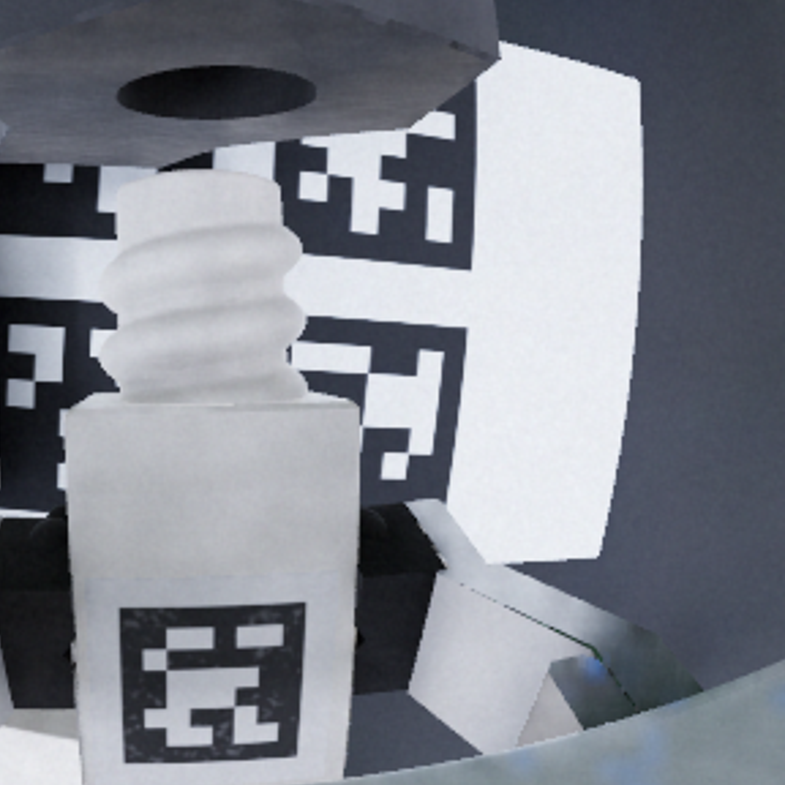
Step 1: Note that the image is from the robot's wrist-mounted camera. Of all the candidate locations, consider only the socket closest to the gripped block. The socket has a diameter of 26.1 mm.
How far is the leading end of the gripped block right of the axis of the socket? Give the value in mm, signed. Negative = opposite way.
-2.7
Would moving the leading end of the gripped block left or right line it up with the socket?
right
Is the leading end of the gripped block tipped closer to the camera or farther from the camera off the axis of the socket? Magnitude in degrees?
6° farther
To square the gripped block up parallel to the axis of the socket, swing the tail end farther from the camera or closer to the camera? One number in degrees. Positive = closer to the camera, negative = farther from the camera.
-6
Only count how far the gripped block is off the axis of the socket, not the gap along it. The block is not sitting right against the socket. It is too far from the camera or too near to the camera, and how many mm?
Too near to the camera, by 3.7 mm.
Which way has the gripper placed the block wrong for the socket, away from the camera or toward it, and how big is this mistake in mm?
Toward the camera, 3.7 mm.
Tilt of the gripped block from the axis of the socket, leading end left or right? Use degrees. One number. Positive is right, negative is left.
-1
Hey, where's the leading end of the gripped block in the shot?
(198, 189)
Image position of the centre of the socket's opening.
(217, 96)
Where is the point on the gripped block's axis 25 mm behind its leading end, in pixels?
(203, 395)
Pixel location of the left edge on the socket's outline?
(116, 100)
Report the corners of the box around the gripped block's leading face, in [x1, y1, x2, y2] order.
[116, 167, 279, 207]
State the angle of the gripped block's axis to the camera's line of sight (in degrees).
76
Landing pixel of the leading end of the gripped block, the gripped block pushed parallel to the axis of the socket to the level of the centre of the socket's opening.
(195, 89)
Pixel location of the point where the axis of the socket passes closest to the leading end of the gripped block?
(220, 193)
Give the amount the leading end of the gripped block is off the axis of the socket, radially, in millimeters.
4.6
